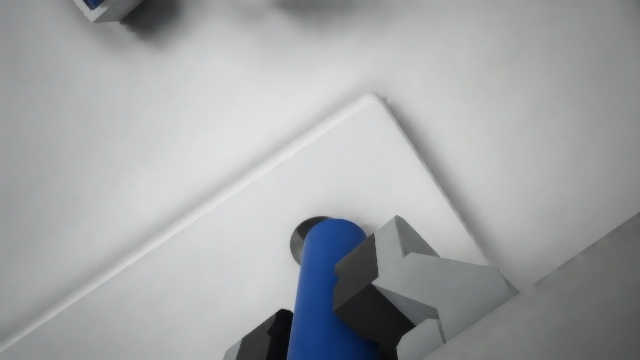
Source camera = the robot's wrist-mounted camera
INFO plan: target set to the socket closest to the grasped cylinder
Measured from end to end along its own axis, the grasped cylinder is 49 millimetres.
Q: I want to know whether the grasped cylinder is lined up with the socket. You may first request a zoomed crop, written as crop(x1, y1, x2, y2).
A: crop(170, 80, 450, 360)
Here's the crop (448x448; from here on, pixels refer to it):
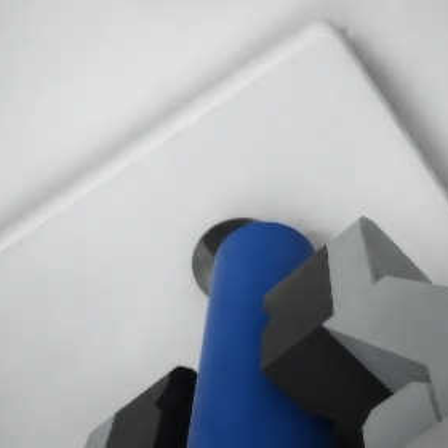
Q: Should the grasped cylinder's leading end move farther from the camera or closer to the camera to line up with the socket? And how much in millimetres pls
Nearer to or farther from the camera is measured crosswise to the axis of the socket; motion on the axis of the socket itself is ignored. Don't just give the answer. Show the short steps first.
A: Leading end at [266, 267], socket at [244, 266]
Gap along the axis ≈ 6.3 mm
Pushed straight in, it lands at [267, 248]
Its miss has a component of 19.5 px closer to the camera
Scale that way ≈ 5.57 px/mm
Offset = 19.5 / 5.57 = 3.5 mm
Answer: 3.5 mm farther
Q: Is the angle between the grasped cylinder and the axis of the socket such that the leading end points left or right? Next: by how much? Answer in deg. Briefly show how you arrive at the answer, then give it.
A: Leading end at [266, 267]
30 mm back along its center line: [264, 397]
If it were straight, that would be at [262, 396]
The difference has a component of 2.1 px right
At about 8.81 px/mm, that's 2.1 / 8.81 = 0.2 mm
Its rear end leans asin(0.2 / 30) = 0° that way
Answer: 0°
